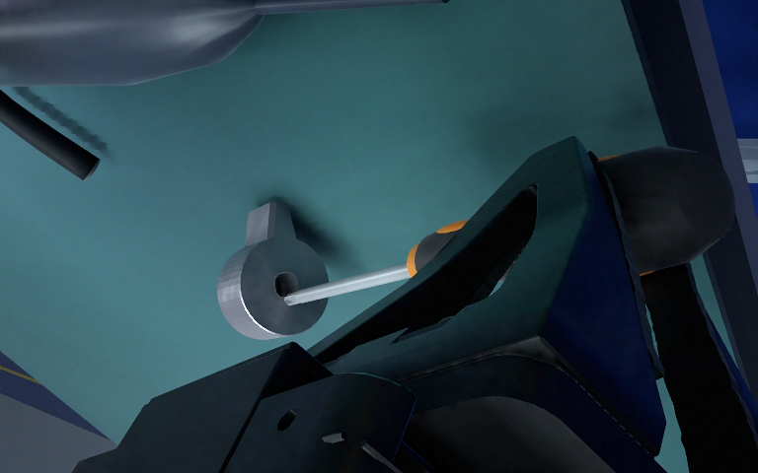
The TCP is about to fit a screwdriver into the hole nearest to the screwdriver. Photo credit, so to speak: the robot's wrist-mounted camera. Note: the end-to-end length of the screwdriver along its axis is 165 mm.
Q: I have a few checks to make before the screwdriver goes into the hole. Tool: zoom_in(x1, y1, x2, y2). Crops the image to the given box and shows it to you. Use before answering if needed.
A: zoom_in(250, 250, 350, 350)
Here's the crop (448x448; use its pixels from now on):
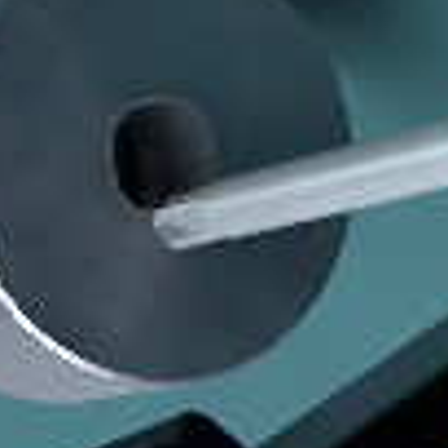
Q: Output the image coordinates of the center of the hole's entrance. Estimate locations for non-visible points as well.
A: (162, 157)
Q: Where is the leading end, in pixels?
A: (162, 225)
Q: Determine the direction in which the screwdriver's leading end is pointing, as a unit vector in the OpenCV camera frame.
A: [-0.53, 0.17, 0.83]
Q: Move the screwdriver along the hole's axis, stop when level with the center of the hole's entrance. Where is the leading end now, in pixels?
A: (159, 225)
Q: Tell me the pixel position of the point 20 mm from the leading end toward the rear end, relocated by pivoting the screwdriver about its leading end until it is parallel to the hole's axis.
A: (292, 193)
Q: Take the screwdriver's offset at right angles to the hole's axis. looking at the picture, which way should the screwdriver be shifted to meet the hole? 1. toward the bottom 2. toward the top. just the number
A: 2
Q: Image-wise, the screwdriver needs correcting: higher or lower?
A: Higher
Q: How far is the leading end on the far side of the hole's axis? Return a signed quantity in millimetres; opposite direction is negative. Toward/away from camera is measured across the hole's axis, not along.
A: -1.6
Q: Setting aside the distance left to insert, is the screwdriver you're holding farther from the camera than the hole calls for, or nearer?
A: Nearer
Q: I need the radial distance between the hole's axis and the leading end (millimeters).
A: 5.0
